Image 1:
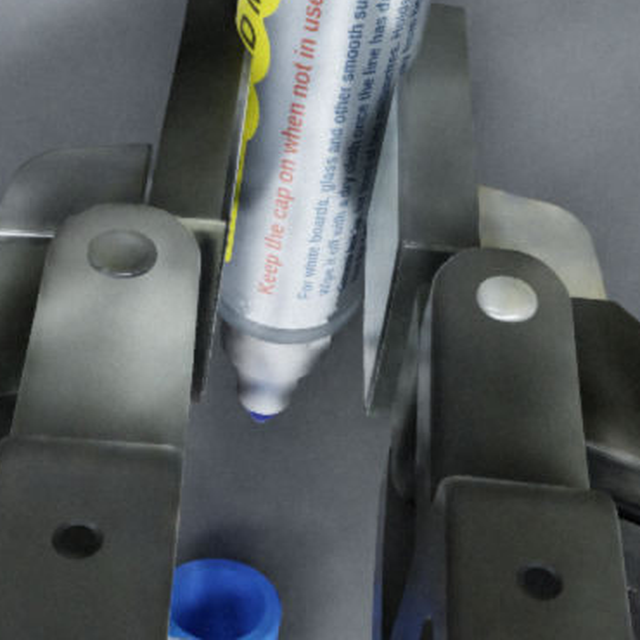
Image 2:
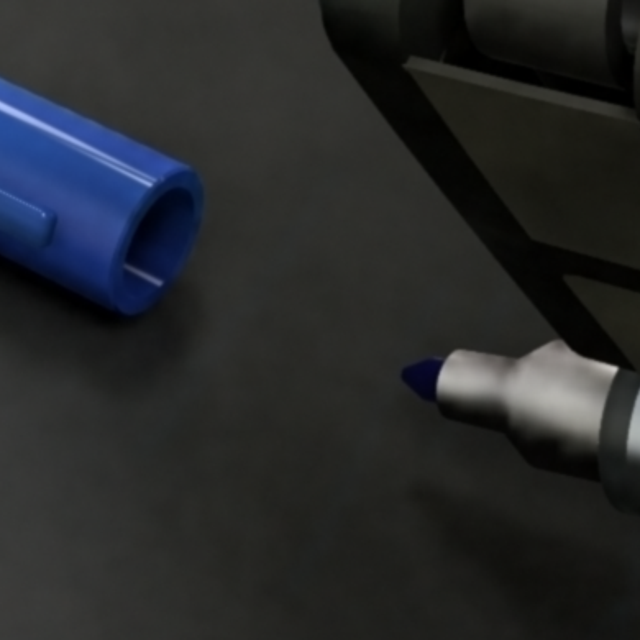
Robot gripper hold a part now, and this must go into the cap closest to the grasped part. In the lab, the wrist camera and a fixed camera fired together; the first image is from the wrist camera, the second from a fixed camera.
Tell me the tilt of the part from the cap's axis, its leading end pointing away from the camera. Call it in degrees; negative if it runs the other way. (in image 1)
18
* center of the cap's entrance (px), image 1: [217, 604]
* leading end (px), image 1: [260, 418]
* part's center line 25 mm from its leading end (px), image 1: [282, 295]
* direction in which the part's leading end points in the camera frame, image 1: [-0.19, 0.71, 0.67]
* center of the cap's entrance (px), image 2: [159, 243]
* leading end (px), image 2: [402, 373]
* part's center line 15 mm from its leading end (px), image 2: [529, 399]
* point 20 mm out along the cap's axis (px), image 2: [314, 318]
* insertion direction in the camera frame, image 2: [-0.83, -0.41, 0.39]
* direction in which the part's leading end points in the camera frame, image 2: [-0.81, -0.16, 0.57]
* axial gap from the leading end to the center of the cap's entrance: 32 mm
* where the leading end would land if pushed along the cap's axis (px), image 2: [150, 249]
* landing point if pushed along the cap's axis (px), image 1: [229, 606]
